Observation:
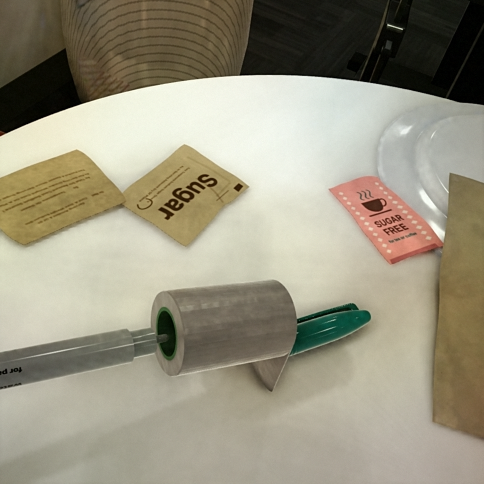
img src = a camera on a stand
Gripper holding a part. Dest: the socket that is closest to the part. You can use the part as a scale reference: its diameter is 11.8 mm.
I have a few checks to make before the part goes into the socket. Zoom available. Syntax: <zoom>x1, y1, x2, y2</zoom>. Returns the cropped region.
<zoom>40, 250, 210, 420</zoom>
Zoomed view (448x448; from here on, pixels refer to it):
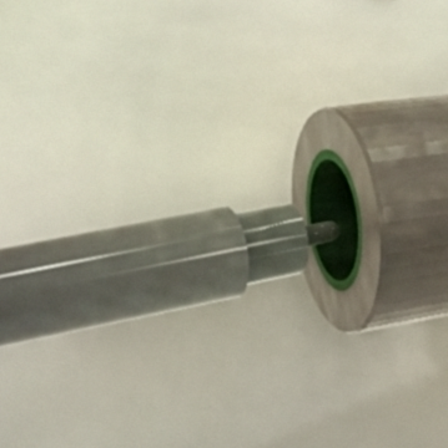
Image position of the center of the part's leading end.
x=339, y=229
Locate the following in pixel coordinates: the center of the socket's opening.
x=333, y=219
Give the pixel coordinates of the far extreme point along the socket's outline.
x=310, y=223
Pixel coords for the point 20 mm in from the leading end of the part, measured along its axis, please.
x=196, y=257
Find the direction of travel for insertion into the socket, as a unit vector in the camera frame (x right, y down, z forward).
[0.86, -0.05, 0.51]
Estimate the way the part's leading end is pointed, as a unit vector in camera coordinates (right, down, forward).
[0.84, -0.09, 0.54]
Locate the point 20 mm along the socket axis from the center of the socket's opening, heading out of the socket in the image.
x=190, y=240
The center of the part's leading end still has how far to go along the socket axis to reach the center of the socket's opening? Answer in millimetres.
0.9 mm
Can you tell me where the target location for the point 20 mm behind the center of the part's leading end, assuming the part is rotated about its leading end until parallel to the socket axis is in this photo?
x=194, y=251
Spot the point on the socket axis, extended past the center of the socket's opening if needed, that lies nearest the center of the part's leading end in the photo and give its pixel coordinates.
x=327, y=220
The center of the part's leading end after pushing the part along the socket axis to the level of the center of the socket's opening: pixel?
x=345, y=228
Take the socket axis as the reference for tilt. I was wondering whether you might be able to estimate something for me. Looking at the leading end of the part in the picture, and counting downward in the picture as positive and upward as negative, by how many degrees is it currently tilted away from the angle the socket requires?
-2.6°
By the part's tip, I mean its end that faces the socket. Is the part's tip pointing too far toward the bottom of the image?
No
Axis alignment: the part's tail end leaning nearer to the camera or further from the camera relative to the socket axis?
nearer
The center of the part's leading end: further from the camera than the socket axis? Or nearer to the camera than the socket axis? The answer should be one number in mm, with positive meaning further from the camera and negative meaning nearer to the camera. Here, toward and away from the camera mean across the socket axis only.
-3.9
